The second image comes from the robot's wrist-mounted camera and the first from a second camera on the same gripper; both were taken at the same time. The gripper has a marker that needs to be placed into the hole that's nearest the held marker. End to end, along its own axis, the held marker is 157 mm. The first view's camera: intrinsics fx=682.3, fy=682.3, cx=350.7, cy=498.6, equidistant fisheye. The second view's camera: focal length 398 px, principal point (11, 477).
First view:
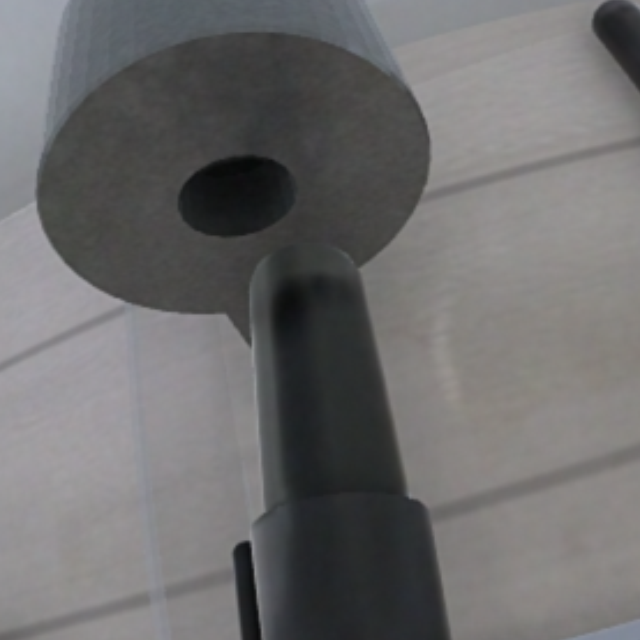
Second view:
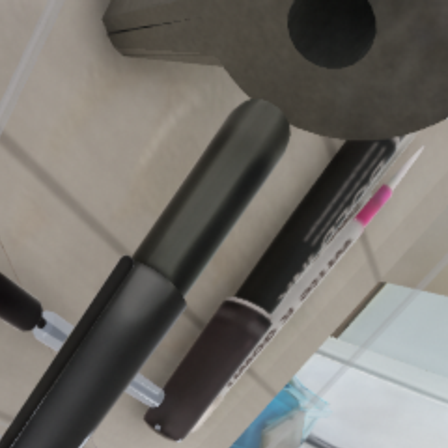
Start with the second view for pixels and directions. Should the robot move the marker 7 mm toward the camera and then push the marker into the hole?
No. Swing the marker's rear end 5° away from the camera, pivoting on its leading end. Then make that move, and push it straight in.
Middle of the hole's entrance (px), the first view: (237, 198)
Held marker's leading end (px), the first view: (303, 268)
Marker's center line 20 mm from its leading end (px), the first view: (323, 415)
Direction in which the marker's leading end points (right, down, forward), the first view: [-0.14, -0.92, 0.36]
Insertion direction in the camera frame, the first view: [-0.21, -0.92, 0.32]
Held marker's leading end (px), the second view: (265, 121)
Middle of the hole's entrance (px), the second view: (329, 28)
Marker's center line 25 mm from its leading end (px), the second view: (174, 253)
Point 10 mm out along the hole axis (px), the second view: (280, 100)
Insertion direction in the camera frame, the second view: [0.52, -0.77, -0.36]
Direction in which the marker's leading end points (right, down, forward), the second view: [0.54, -0.79, -0.29]
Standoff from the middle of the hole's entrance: 10 mm
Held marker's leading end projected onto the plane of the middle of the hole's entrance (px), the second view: (306, 60)
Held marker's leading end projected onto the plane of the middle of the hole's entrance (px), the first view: (289, 211)
